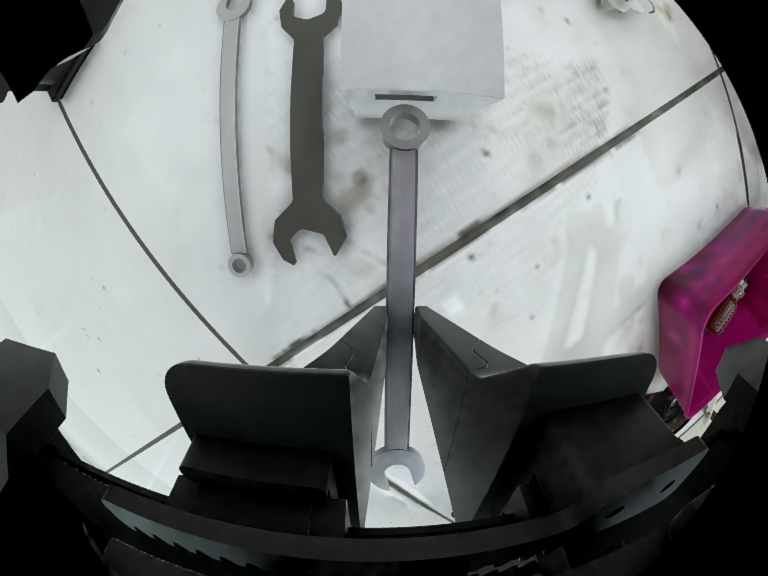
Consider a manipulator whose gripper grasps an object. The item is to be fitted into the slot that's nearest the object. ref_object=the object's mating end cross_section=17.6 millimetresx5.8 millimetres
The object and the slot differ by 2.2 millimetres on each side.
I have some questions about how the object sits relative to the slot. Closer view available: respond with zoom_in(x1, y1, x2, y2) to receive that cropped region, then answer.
zoom_in(240, 30, 490, 280)
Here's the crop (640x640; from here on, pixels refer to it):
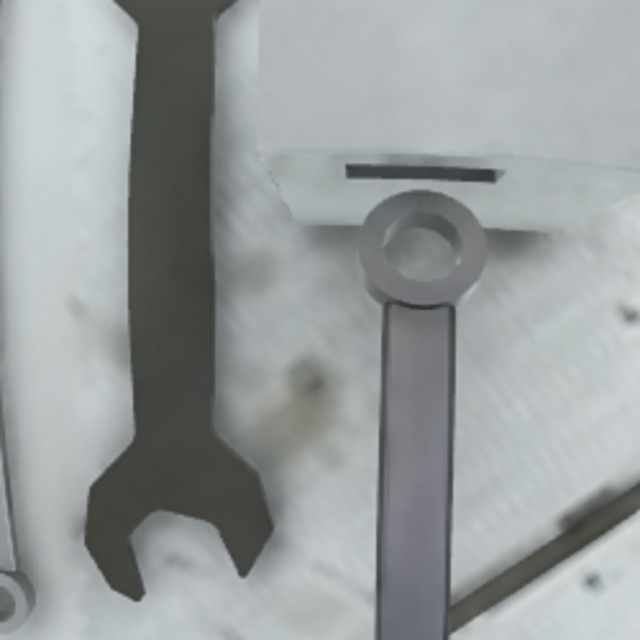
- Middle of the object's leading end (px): (421, 198)
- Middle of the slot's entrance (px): (424, 173)
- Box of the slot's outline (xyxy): [345, 164, 507, 183]
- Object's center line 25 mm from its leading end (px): (421, 362)
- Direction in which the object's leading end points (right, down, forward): [0.01, -0.99, -0.12]
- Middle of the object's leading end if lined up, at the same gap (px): (424, 199)
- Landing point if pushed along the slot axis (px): (421, 172)

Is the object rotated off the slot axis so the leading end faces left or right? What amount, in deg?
1° left

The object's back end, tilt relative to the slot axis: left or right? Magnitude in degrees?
1° right

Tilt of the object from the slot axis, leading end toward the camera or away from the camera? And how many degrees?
16° away

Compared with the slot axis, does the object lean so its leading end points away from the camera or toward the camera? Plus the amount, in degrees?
16° away
